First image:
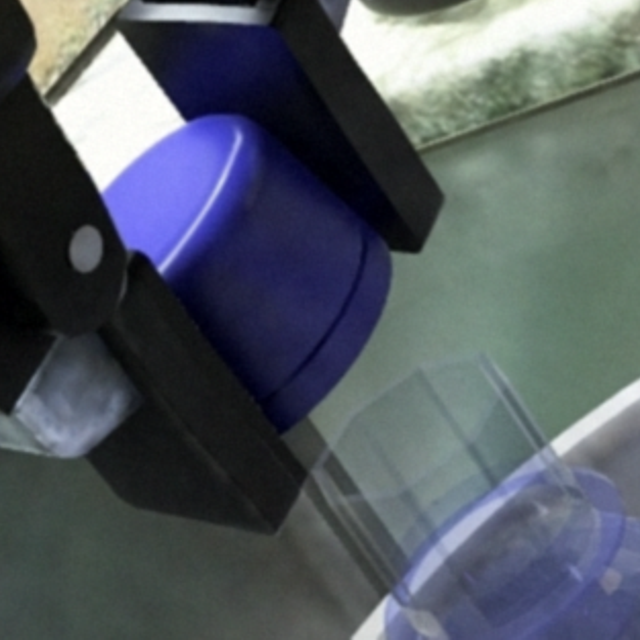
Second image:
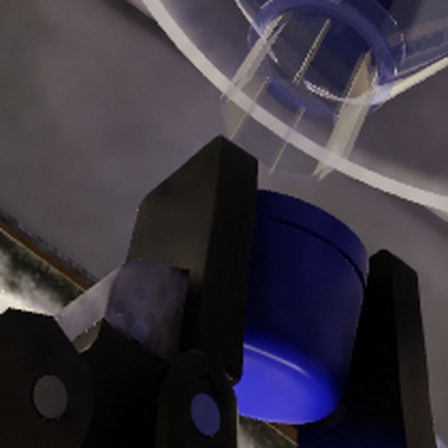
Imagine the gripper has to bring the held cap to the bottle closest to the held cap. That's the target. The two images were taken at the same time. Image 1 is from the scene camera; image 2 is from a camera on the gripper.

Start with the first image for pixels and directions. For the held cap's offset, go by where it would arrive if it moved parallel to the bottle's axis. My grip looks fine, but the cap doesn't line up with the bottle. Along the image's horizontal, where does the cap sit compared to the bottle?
To the left of it.

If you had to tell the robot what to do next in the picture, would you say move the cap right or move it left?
I'd say move it right.

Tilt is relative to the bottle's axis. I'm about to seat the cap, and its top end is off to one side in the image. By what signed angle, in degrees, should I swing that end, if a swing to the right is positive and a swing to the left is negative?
11°

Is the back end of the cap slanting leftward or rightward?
It slants leftward.

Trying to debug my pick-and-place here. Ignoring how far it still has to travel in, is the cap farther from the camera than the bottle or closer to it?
Closer

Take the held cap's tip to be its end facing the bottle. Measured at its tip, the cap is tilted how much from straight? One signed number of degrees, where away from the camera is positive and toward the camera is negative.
+5°

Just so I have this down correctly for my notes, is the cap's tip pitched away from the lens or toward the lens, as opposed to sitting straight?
Away

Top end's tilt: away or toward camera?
toward
